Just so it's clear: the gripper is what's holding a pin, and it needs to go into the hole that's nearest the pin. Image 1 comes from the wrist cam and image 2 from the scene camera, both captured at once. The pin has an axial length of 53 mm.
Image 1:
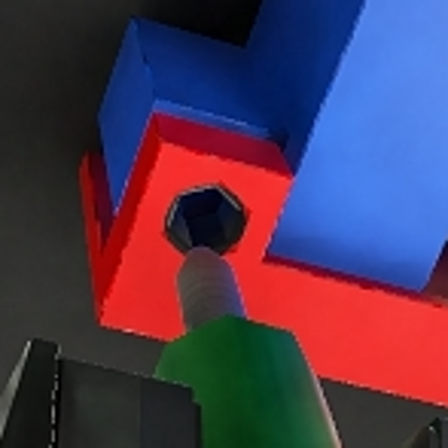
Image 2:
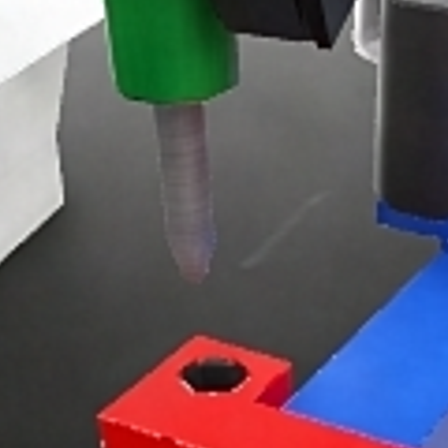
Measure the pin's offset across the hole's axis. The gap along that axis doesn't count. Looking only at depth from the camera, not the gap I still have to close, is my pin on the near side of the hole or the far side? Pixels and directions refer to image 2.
It's on the far side.

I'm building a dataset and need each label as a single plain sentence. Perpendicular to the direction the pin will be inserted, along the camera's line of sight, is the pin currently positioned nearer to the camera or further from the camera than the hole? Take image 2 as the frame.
It is positioned further from the camera.

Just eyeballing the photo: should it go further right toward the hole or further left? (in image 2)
It should go further right.

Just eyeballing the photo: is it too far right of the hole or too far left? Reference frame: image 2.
It's too far left.
